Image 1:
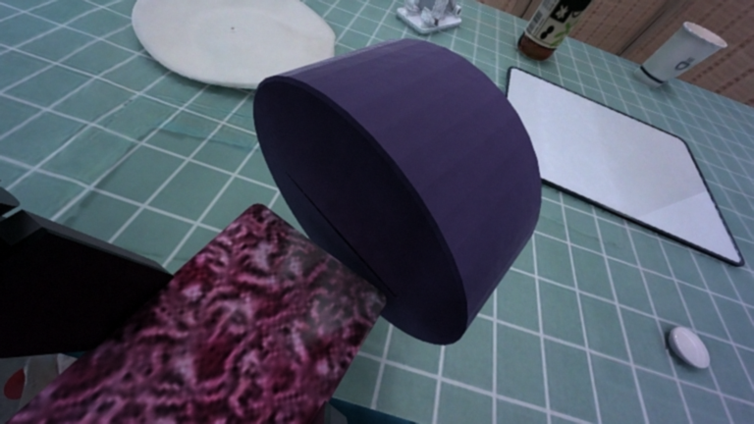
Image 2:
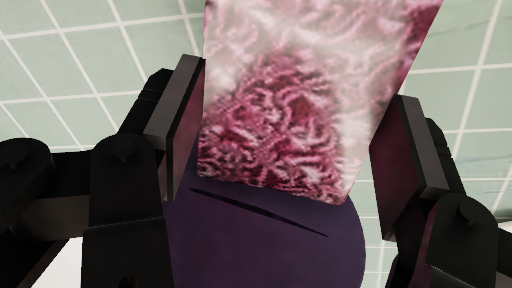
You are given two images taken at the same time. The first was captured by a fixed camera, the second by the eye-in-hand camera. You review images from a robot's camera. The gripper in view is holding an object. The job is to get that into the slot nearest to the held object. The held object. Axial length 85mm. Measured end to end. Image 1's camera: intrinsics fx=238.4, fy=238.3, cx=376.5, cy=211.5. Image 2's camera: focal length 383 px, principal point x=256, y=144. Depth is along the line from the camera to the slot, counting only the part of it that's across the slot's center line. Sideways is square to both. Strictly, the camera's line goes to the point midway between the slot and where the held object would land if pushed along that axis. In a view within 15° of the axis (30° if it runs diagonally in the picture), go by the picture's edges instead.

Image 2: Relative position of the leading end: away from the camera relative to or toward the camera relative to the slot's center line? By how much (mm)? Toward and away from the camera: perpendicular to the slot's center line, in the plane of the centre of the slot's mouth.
Away, 6.1 mm
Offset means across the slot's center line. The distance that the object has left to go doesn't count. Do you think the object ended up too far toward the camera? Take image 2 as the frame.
No
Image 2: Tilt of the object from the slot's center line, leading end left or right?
Right
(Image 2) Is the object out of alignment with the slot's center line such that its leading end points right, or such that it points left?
Right
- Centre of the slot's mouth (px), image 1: x=337, y=231
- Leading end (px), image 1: x=321, y=247
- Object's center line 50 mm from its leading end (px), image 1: x=186, y=407
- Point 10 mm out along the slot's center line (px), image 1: x=311, y=250
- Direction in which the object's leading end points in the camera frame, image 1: [0.54, -0.70, 0.47]
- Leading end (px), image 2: x=269, y=190
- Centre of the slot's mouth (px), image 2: x=260, y=211
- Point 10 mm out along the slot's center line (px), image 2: x=270, y=197
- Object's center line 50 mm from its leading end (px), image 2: x=298, y=82
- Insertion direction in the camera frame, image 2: [-0.35, 0.62, 0.70]
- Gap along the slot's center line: 5.8 mm
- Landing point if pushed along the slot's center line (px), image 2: x=264, y=198
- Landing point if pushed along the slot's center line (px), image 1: x=335, y=237
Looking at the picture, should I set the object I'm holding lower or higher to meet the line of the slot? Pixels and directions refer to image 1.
higher
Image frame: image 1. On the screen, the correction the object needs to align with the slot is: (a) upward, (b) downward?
(a) upward
